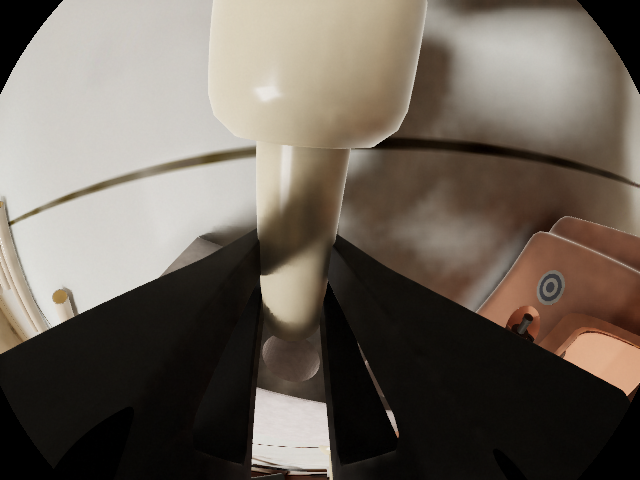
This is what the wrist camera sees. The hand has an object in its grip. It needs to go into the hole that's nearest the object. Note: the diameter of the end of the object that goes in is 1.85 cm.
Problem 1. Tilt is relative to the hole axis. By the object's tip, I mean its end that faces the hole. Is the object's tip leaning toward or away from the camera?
It's leaning away from the camera.

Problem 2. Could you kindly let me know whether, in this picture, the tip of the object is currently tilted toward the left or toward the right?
The tip is tilted toward the right.

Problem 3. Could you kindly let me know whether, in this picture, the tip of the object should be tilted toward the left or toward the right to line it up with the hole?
The tip should be tilted toward the left.

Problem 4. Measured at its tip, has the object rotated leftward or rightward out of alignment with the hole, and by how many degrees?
Rightward, 13°

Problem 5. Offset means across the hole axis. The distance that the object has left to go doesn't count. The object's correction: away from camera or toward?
Toward the camera.

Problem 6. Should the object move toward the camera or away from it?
toward

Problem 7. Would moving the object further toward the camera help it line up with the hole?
Yes

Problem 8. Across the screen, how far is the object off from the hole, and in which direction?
4.8 mm to the left
